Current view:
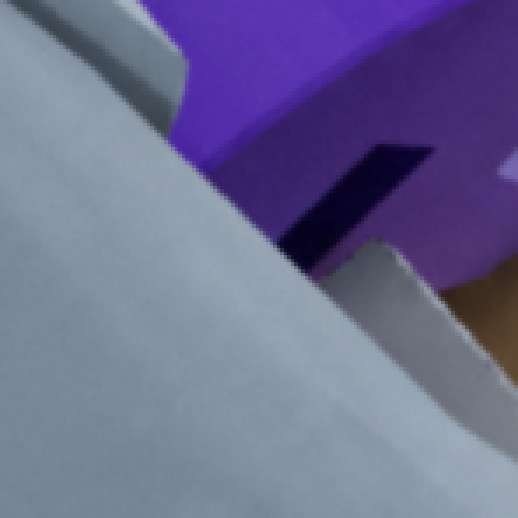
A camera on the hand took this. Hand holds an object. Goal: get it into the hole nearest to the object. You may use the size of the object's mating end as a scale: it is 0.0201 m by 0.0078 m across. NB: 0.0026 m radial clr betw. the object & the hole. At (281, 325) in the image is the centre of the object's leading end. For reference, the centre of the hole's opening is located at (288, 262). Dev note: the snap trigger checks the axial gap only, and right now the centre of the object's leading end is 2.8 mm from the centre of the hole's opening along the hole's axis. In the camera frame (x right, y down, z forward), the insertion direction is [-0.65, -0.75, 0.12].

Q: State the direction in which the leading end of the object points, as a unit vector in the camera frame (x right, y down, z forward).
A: [-0.65, -0.74, 0.18]

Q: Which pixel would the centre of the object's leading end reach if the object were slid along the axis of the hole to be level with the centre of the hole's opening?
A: (258, 298)

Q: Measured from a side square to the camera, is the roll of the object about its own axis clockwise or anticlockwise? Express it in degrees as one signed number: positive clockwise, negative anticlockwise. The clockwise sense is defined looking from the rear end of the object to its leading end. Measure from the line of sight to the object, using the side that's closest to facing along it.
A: -7

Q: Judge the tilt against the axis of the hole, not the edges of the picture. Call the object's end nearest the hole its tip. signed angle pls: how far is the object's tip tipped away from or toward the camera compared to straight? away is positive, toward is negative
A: +4°

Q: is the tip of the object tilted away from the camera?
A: yes

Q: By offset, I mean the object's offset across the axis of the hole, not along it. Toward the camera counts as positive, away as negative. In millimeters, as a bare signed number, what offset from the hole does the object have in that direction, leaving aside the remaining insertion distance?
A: -3

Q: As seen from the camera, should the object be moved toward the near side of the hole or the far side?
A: near

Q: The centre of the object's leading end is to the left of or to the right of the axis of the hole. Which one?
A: left

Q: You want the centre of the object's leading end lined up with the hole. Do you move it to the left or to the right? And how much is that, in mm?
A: right, 3 mm

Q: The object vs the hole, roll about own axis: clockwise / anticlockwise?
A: clockwise

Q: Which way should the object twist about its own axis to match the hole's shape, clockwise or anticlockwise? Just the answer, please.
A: anticlockwise

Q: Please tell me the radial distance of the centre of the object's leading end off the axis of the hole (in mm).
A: 4 mm
